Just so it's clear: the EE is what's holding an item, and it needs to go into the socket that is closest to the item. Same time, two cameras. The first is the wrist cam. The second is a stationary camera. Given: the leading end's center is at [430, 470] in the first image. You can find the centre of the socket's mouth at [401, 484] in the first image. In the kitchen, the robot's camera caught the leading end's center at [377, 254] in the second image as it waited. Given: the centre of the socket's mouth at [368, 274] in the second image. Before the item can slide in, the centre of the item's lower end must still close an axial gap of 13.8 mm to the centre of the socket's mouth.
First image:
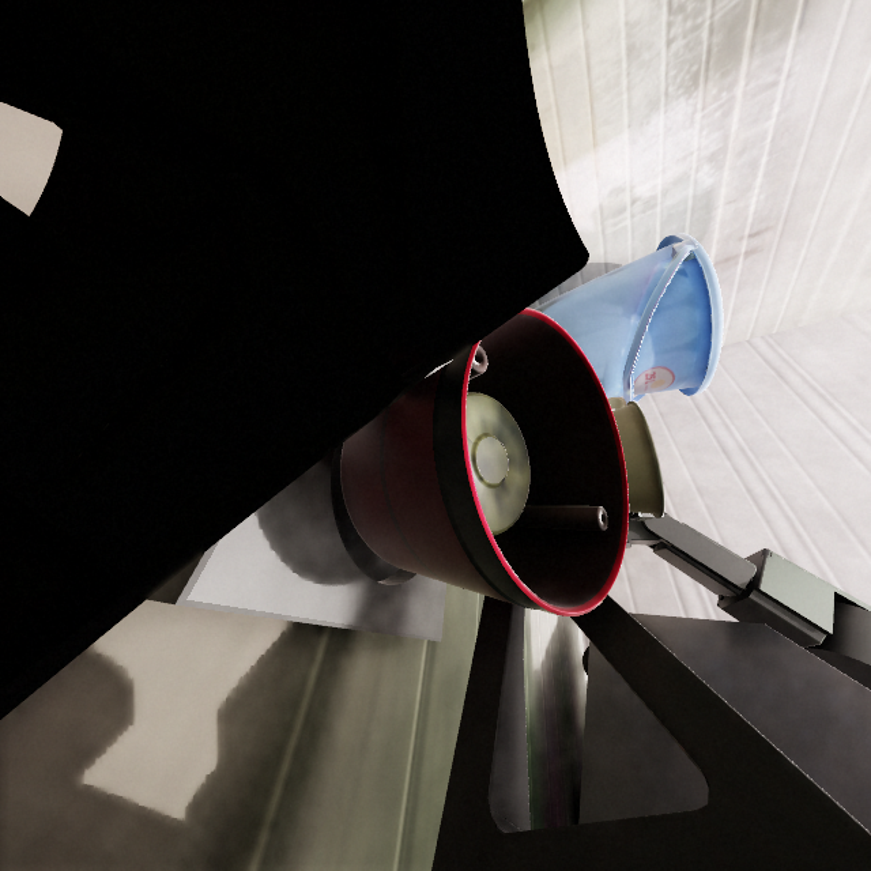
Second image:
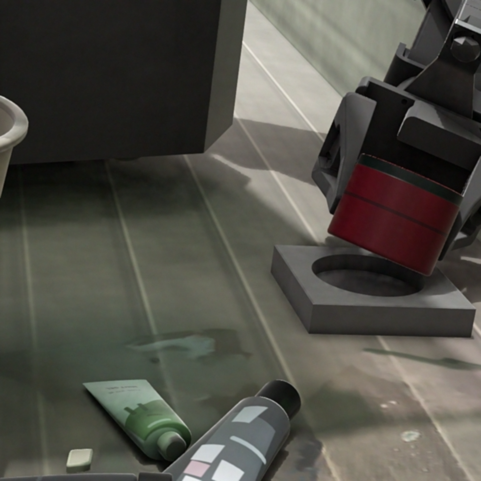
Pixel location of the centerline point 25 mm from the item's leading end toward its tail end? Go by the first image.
[482, 461]
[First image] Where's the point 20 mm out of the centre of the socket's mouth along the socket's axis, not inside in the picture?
[448, 478]
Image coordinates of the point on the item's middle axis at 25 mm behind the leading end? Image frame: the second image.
[394, 215]
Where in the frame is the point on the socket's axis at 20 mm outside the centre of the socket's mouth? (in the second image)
[373, 243]
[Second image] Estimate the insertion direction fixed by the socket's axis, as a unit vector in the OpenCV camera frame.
[-0.12, 0.94, 0.33]
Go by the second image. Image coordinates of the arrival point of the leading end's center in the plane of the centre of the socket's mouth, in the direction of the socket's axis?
[374, 276]
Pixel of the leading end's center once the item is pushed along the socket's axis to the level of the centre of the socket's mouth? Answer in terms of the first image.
[398, 474]
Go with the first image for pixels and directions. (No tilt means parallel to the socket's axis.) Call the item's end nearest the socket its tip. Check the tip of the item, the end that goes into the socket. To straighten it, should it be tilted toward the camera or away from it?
Toward the camera
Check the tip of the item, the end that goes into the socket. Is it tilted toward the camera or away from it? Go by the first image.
Away from it
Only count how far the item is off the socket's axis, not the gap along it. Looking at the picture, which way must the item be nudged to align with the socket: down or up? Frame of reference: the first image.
Down
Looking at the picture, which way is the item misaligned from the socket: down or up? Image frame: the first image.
Up
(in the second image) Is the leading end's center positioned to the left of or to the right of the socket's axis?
right
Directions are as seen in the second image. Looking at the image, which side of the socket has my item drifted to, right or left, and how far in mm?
Right, 3.7 mm
